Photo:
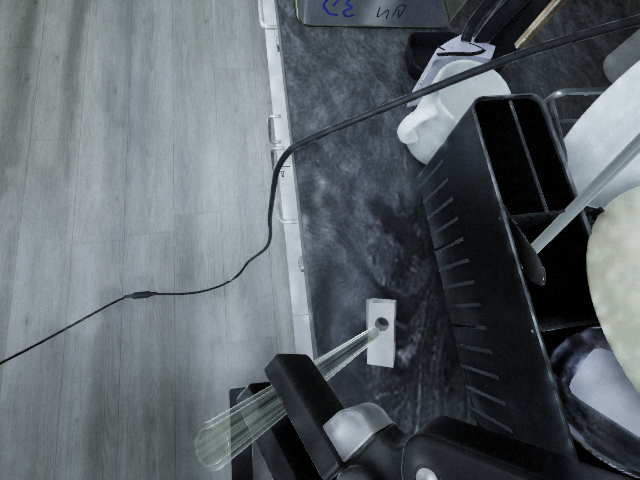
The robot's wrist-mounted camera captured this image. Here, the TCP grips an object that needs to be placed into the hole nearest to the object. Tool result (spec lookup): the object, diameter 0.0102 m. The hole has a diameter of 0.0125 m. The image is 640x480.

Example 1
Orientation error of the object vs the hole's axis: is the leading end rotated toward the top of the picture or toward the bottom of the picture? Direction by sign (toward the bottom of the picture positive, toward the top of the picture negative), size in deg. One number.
+4
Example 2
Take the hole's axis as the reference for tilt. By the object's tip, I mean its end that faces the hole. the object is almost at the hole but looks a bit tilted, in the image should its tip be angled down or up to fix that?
its tip should be angled up.
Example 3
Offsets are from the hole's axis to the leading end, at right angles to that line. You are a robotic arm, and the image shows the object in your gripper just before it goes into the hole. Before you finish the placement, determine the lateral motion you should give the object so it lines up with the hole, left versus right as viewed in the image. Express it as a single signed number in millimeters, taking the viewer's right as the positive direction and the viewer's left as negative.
+4.8 mm
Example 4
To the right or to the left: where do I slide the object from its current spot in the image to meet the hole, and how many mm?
To the right, 4.8 mm
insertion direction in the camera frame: [0.29, 0.09, 0.95]
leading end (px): x=375, y=332
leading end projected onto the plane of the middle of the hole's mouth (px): x=376, y=330
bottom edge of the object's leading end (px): x=375, y=338
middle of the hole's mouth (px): x=381, y=324
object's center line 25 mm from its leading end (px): x=369, y=336
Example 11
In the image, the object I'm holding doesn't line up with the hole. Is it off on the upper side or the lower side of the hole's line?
lower
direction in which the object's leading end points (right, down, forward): [0.35, 0.16, 0.92]
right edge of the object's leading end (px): x=381, y=332
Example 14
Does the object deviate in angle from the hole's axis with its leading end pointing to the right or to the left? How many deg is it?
4 degrees right
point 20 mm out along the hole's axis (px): x=379, y=328
